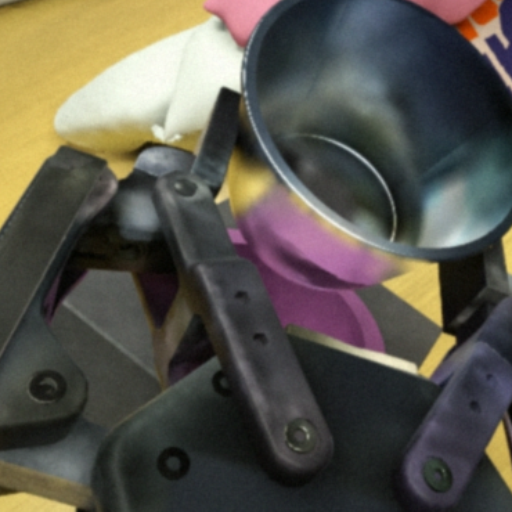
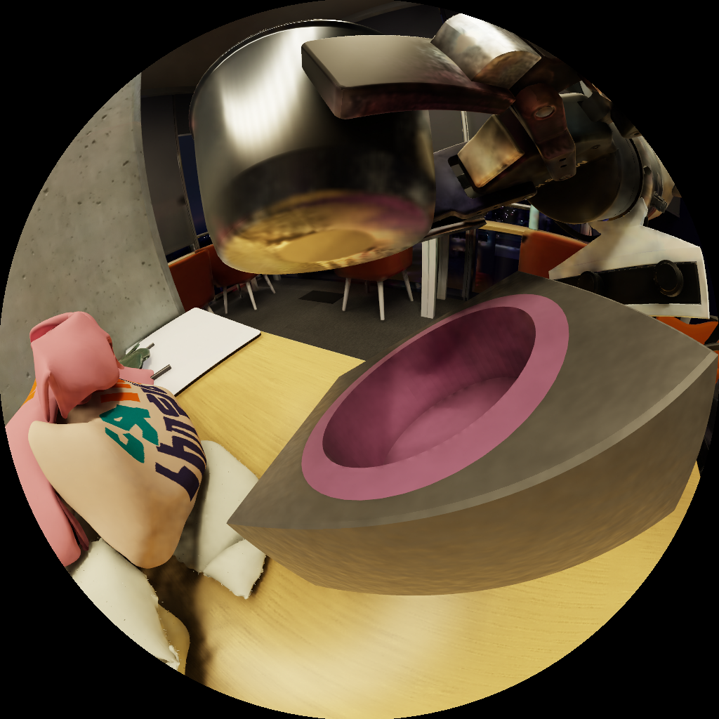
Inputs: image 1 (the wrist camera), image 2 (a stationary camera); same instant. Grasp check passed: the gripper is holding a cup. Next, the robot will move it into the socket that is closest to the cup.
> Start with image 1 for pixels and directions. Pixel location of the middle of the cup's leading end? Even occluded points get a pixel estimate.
(317, 206)

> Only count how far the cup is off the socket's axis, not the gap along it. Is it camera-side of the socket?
No.

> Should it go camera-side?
Yes.

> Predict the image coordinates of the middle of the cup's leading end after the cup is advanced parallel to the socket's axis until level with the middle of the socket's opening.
(262, 305)

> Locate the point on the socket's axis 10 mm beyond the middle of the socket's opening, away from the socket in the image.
(283, 291)

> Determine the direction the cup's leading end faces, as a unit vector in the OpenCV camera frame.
[-0.42, 0.41, 0.81]

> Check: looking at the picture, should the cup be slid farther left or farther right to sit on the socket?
Farther right

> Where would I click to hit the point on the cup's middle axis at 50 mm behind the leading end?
(394, 115)

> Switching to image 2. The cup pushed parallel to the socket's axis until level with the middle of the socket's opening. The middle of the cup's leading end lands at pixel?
(418, 377)

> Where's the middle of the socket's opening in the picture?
(419, 371)

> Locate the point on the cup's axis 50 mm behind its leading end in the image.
(310, 121)

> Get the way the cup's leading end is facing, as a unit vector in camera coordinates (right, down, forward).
[0.15, 0.98, 0.15]

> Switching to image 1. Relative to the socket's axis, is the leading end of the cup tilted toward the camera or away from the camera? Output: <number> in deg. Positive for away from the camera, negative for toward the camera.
27

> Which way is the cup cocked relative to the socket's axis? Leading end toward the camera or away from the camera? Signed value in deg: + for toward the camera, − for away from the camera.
-27

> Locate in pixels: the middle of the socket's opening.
(271, 312)

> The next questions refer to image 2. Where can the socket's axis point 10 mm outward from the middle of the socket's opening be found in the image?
(400, 344)

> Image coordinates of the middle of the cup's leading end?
(326, 248)

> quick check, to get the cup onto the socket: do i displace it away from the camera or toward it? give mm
away from the camera, 4 mm

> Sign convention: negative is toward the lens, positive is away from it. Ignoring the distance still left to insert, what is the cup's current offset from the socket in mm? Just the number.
-4

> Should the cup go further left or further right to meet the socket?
right

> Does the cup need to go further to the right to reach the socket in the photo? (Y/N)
Y

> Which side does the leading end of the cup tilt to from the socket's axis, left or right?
Left

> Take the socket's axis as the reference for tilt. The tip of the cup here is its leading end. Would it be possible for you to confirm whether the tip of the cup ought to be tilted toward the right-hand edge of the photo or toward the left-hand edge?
It ought to be tilted toward the right-hand edge.
